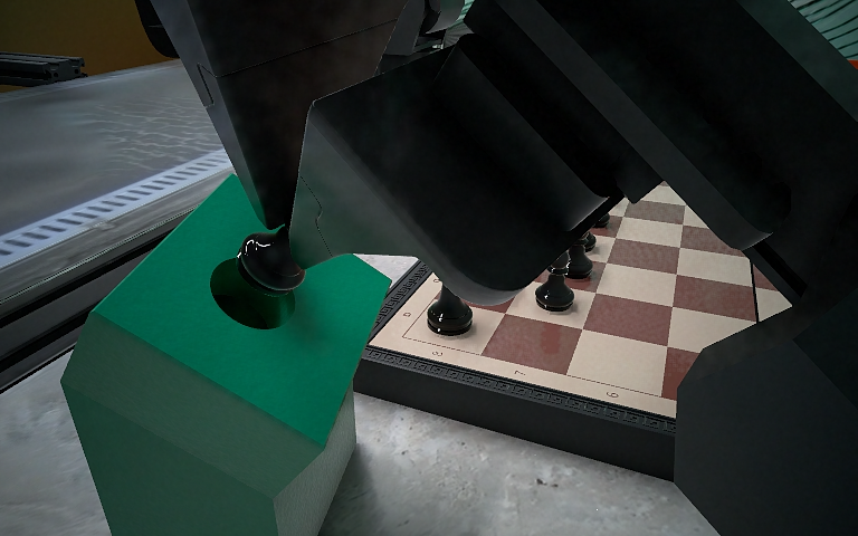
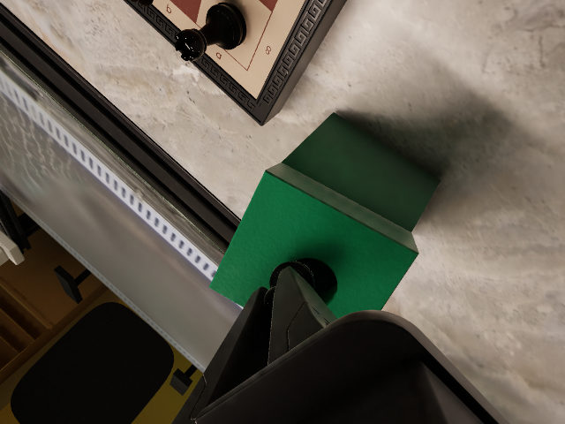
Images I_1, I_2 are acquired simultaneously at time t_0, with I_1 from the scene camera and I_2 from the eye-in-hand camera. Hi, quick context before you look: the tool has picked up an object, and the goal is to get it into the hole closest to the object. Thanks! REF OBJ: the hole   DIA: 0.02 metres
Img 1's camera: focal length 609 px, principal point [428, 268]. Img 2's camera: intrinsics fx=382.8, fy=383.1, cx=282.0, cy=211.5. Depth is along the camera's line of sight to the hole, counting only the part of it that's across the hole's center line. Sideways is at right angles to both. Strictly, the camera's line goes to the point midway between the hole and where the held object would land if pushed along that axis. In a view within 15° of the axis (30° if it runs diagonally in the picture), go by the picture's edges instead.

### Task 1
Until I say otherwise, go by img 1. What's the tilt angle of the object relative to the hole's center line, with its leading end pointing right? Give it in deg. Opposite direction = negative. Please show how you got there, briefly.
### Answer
Leading end at [264, 272]
10 mm back along its center line: [287, 244]
If it were straight, that would be at [282, 244]
The difference has a component of 3.5 px right
At about 4.6 px/mm, that's 3.5 / 4.6 = 0.8 mm
Its tail end leans asin(0.8 / 10) = 5° that way, so its leading end points left
Answer: -5

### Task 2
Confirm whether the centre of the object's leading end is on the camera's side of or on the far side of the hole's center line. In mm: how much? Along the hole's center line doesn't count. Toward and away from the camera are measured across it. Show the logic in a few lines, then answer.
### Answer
Img 1: leading end at [264, 272], hole at [254, 292]
Img 2: leading end at [294, 280], hole at [309, 284]
Let g be the gap along the axis, d the offset away from img 1's camera, and s the offset to the right in img 1
s ≈ -0.7 mm
In img 1 it looks 5.1 mm out along the axis: 0.7 g + 0.72 d = 5.1
In img 2 it looks -5.3 mm across the axis (right is positive): -0.99 d + 0.14 s = -5.3
Solving: g = 1.9 mm, d = 5.3 mm
Answer: 5.3 mm to the far side

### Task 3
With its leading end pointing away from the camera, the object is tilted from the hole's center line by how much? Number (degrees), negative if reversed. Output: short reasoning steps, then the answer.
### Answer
If it were straight, the object would be seen about 46° from end-on
It's seen about 53° from end-on
Its tail end leans 53 - 46 = 7° away from the camera, so its leading end points towards the camera
Answer: -7

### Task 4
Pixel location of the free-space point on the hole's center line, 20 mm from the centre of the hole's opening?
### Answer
[292, 235]

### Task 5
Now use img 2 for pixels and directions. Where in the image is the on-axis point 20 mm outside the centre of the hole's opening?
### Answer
[299, 310]

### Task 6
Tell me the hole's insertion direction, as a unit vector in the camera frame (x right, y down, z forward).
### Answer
[0.22, -0.23, 0.95]

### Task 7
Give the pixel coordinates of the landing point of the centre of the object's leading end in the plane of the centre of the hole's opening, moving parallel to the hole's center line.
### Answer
[295, 278]

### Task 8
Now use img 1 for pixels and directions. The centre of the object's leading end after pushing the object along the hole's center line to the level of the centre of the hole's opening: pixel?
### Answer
[260, 277]
